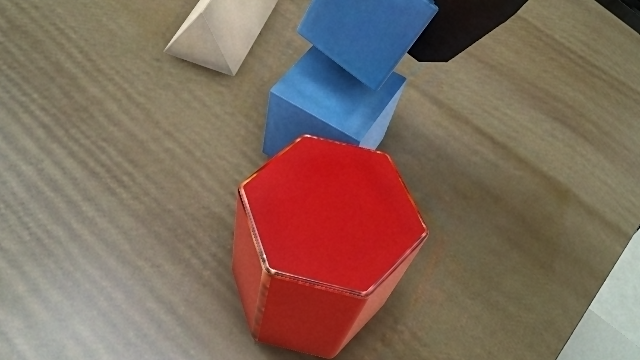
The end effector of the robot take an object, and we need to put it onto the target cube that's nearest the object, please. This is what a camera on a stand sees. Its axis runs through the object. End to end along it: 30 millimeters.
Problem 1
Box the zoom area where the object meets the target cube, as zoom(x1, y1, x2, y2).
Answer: zoom(210, 0, 470, 260)
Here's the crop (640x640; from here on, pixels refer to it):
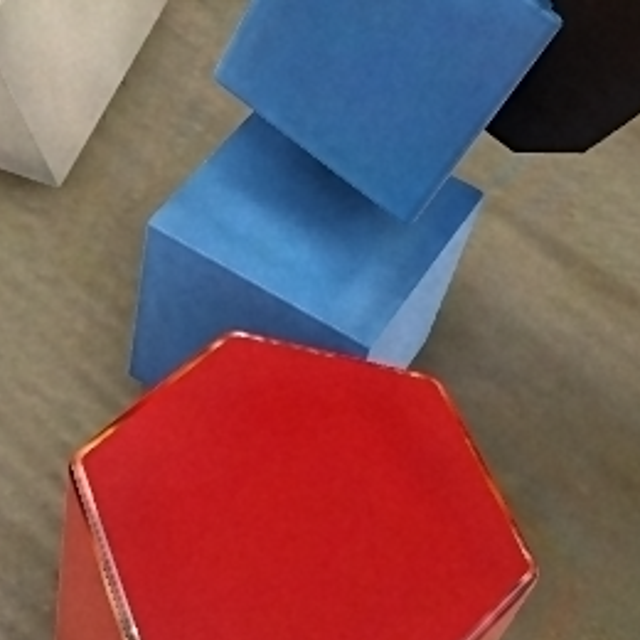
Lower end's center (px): [359, 99]
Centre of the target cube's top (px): [322, 206]
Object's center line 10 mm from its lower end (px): [401, 34]
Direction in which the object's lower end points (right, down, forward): [-0.41, 0.53, 0.74]
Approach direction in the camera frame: [-0.16, 0.56, 0.81]
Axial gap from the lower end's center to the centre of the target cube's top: 7.7 mm
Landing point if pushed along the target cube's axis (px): [346, 148]

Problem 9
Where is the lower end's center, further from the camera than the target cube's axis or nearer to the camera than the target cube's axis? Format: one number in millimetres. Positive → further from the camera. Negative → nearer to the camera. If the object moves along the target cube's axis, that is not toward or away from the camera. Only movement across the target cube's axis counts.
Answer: 10.5

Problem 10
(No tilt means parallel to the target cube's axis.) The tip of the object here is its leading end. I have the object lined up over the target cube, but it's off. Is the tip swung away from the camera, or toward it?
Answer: Toward the camera.

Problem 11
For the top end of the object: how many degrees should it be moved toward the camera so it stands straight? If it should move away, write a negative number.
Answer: +4°

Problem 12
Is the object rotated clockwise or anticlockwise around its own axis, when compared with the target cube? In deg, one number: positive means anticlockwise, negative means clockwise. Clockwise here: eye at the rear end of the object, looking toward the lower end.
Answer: 1

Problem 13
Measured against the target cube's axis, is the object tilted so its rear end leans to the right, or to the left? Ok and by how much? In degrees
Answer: 15° right
